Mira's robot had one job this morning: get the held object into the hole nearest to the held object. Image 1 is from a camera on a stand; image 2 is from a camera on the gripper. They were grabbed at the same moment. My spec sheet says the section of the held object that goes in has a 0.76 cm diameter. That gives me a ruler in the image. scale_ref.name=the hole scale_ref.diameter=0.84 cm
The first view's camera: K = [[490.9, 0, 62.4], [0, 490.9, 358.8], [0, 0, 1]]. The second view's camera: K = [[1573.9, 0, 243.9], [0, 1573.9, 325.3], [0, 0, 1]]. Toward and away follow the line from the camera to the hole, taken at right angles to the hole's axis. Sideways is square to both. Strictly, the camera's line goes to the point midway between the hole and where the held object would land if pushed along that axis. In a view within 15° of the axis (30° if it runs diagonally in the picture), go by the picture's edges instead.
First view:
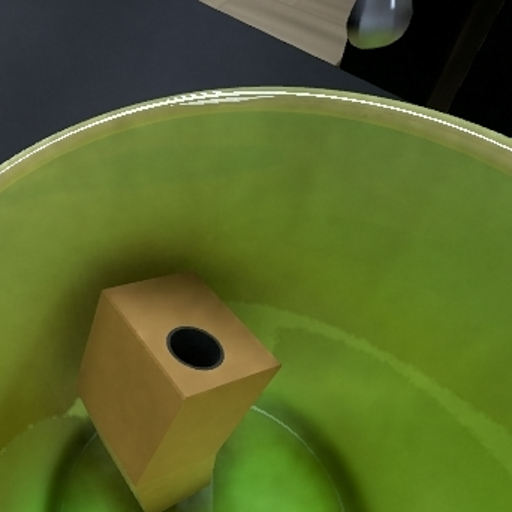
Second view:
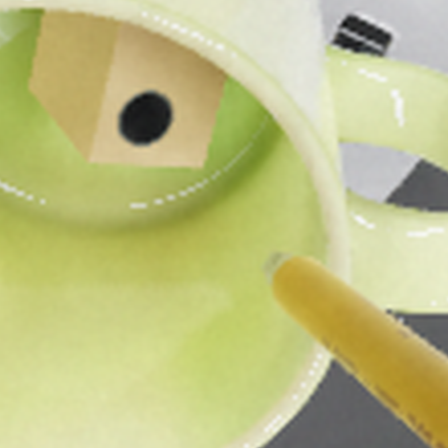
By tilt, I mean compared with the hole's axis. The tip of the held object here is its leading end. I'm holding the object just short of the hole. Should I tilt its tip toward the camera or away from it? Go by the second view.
Toward the camera.
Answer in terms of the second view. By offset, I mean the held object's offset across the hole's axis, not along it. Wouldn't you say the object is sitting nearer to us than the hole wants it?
No
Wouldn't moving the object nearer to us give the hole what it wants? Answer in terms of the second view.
Yes
